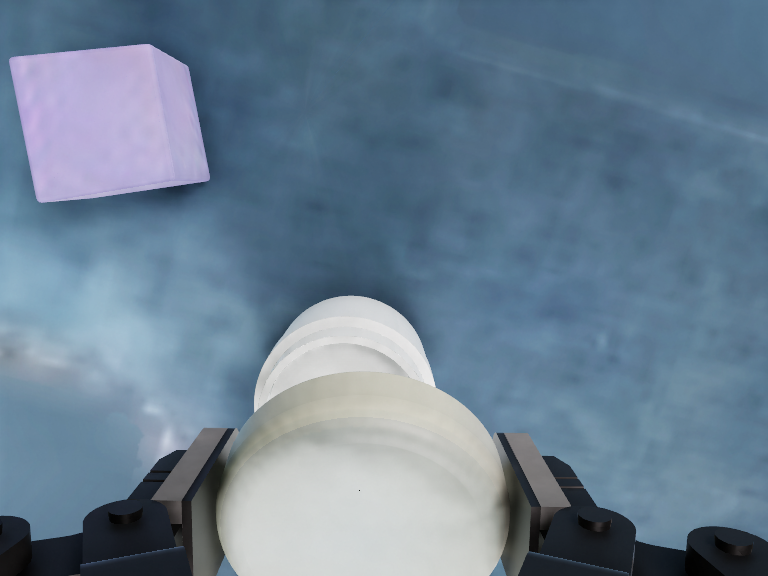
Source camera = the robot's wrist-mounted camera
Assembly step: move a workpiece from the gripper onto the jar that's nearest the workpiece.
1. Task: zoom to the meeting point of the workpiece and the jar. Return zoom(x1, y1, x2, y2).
zoom(110, 116, 570, 576)
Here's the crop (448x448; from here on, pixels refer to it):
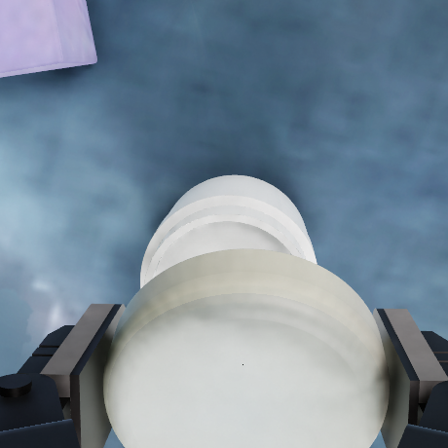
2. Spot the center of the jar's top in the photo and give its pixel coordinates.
(227, 296)
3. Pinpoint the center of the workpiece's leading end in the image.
(247, 361)
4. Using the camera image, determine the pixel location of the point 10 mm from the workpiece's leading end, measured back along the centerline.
(246, 397)
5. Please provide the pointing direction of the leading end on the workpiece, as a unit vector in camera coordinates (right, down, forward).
[0.00, -0.43, 0.90]
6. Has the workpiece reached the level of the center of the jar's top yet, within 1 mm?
No
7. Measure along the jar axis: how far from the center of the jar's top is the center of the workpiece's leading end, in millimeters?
38 mm
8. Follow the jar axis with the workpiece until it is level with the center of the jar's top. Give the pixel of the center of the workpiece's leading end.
(250, 297)
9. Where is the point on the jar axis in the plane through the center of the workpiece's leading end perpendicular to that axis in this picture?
(218, 361)
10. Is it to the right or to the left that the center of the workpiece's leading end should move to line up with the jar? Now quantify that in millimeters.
6 mm left
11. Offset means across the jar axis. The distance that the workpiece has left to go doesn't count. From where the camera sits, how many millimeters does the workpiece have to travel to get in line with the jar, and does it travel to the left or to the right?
6 mm, to the left
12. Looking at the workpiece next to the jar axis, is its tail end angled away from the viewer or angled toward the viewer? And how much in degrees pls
16° away
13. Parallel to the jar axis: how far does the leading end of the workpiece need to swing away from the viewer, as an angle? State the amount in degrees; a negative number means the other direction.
+16
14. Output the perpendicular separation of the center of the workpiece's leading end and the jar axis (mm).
6
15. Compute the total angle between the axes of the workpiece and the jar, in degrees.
16
